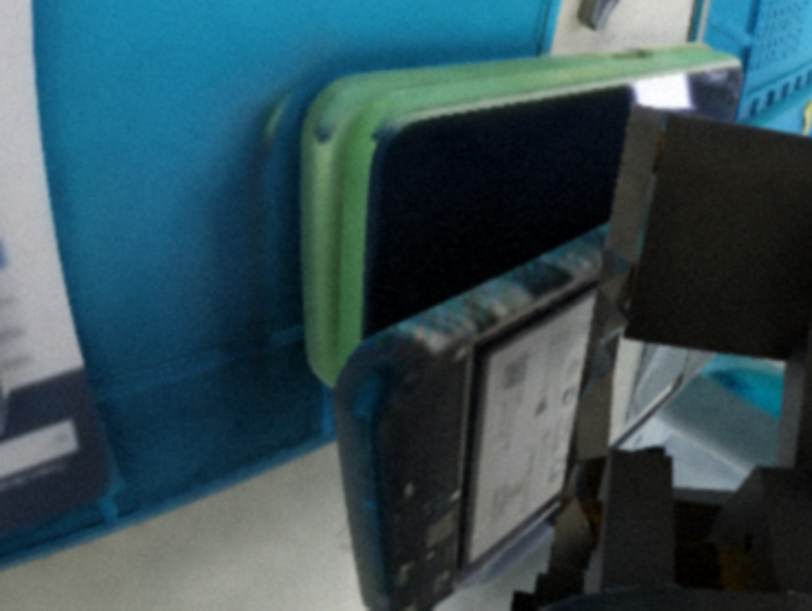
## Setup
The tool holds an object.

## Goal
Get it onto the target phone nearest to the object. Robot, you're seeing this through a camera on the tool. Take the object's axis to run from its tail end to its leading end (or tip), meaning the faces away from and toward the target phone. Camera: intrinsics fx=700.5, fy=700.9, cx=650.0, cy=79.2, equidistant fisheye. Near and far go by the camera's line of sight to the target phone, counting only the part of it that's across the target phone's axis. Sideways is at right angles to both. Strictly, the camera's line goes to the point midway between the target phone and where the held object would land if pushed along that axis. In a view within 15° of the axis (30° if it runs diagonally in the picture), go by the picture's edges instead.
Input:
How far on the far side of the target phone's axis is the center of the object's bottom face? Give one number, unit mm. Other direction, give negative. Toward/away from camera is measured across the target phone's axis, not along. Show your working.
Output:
Leading end at (616,331), target phone at (601,203)
Gap along the axis ≈ 30.1 mm
Pushed straight on, it lands at (526,277)
Its miss has a component of 29.5 px closer to the camera
Scale that way ≈ 1.78 px/mm
Offset = 29.5 / 1.78 = 16.6 mm
Answer: -16.6
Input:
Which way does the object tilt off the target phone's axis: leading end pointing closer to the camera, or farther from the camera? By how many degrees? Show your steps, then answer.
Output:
If it were straight, the object would be seen about 68° from end-on
It's seen about 69° from end-on
Its tail end leans 69 - 68 = 1° farther from the camera, so its leading end points closer to the camera
Answer: 1 degree closer
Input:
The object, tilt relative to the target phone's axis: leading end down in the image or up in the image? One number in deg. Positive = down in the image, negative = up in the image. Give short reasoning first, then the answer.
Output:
Leading end at (616,331)
10 mm back along its center line: (650,348)
If it were straight, that would be at (649,350)
The difference has a component of 1.7 px up in the image
At about 4.05 px/mm, that's 1.7 / 4.05 = 0.4 mm
Its tail end leans asin(0.4 / 10) = 2° that way, so its leading end points down in the image
Answer: 2
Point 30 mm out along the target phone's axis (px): (688,245)
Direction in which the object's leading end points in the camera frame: [-0.84, -0.28, 0.45]
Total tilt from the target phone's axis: 3 degrees
